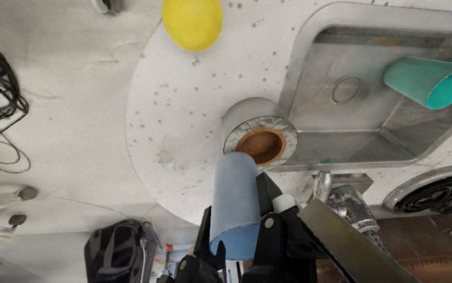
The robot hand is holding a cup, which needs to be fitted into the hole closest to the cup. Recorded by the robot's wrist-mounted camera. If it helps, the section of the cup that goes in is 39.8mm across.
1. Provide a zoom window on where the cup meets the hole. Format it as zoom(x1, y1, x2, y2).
zoom(160, 100, 330, 270)
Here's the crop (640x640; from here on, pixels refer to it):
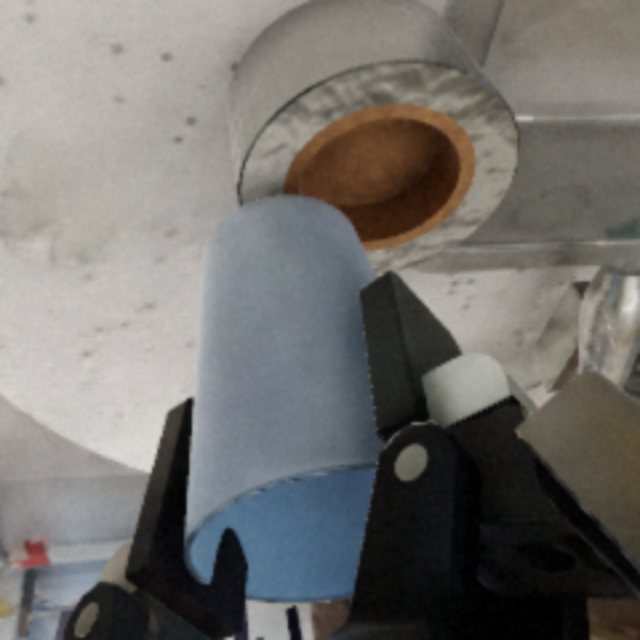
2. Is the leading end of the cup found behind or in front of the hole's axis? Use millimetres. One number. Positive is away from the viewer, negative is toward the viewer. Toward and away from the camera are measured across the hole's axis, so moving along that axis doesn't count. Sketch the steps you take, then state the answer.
Leading end at (280, 251), hole at (379, 184)
Gap along the axis ≈ 10.4 mm
Pushed straight in, it lands at (274, 222)
Its miss has a component of 8.8 px away from the viewer
Scale that way ≈ 2.82 px/mm
Offset = 8.8 / 2.82 = 3.1 mm
So: 3.1
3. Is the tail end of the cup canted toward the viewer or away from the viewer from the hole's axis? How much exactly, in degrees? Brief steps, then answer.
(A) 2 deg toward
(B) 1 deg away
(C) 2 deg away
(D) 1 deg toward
Leading end at (280, 251)
50 mm back along its center line: (316, 447)
If it were straight, that would be at (317, 452)
The difference has a component of 4.6 px toward the viewer
At about 2.7 px/mm, that's 4.6 / 2.7 = 1.7 mm
Its tail end leans asin(1.7 / 50) = 2° that way, so its leading end points away from the viewer
So: A
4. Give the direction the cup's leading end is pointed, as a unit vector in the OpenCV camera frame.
[-0.09, -0.59, 0.80]
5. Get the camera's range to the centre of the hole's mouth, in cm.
16.3 cm
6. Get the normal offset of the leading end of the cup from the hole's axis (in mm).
28.2 mm
